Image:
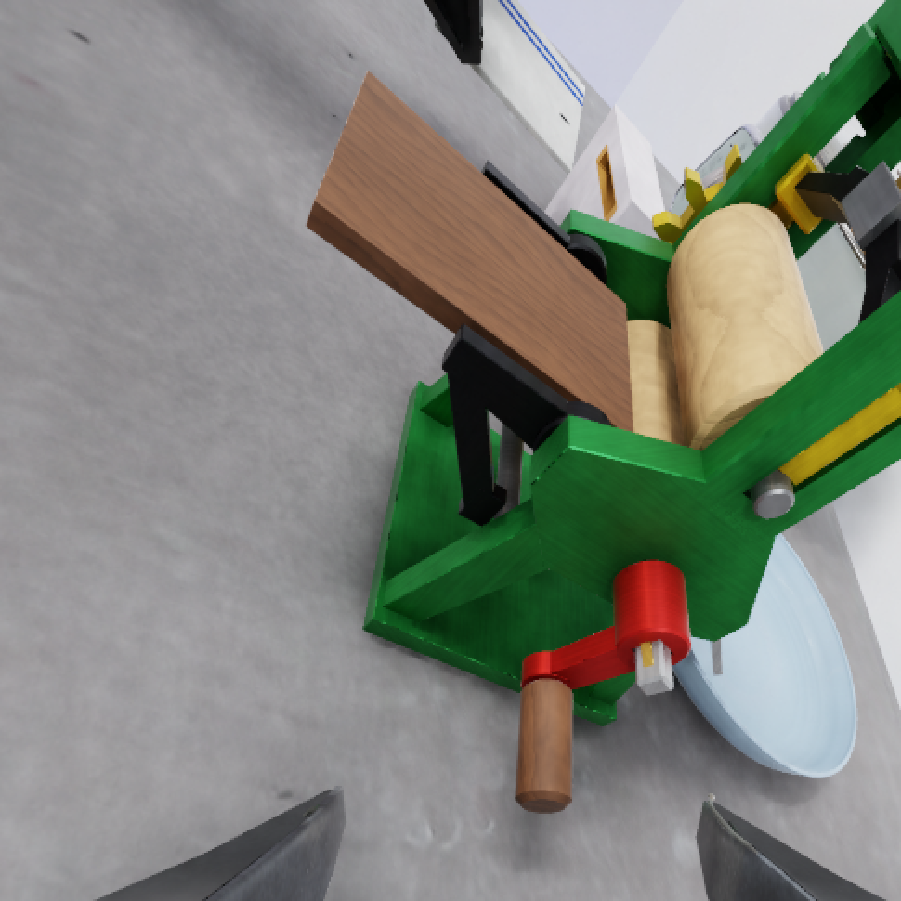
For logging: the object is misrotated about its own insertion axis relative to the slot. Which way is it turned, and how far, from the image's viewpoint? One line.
clockwise 21 degrees
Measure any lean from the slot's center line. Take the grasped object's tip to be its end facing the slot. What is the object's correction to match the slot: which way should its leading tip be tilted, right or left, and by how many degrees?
Right, 4 degrees
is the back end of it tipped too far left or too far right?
right
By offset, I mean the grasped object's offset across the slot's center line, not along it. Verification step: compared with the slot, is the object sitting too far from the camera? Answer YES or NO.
YES
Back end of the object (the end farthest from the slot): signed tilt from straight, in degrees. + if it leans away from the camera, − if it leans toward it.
-6°
